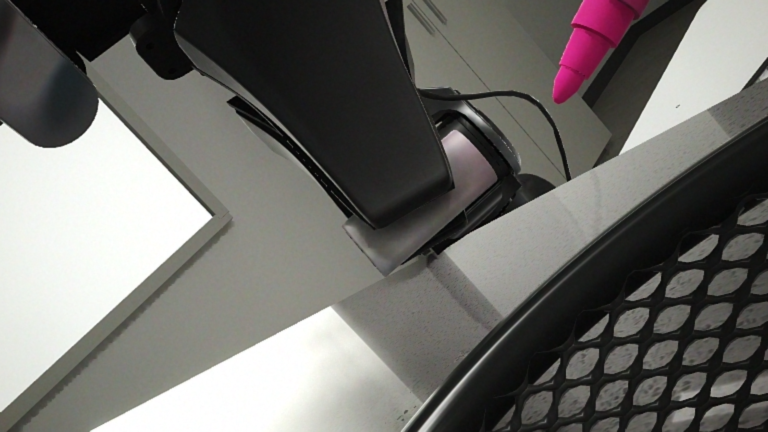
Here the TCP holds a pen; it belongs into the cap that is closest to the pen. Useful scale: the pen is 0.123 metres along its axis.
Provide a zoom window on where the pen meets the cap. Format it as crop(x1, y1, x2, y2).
crop(410, 0, 700, 290)
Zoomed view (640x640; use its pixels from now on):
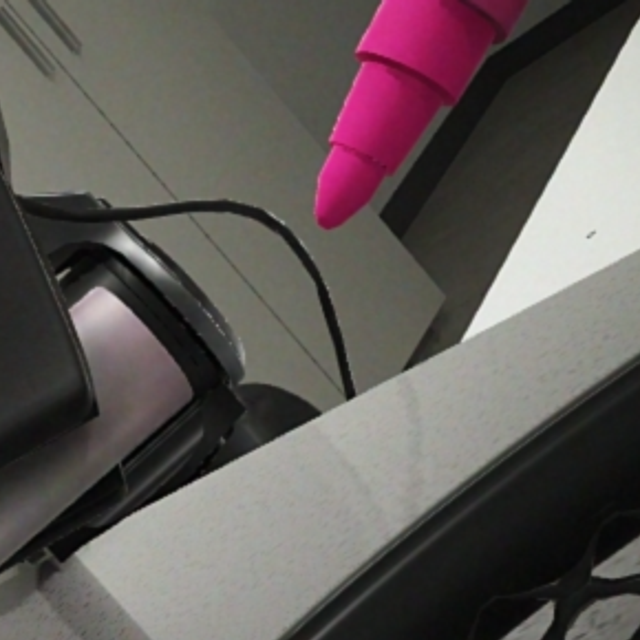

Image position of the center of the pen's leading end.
x=322, y=227

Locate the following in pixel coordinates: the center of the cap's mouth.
x=143, y=344

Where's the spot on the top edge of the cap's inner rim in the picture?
x=103, y=297

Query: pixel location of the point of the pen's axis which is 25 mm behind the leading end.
x=442, y=11

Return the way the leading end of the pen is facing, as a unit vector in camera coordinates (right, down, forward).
[-0.47, 0.88, 0.09]

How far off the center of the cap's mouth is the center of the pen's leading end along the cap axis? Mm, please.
22 mm

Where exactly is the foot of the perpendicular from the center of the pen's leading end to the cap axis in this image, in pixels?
x=305, y=205

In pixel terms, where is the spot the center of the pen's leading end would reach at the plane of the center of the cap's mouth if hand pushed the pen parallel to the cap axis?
x=161, y=366

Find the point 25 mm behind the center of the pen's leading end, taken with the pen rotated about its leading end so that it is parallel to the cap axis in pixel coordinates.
x=500, y=75

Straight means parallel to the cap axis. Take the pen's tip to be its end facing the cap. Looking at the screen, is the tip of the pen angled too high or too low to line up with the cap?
Too low

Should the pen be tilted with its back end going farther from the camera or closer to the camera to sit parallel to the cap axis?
farther

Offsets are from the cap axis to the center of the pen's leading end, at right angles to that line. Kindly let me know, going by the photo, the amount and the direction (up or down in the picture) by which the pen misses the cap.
Down, 3 mm

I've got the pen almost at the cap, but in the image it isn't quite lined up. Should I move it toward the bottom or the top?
top

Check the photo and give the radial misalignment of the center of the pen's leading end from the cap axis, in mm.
3 mm
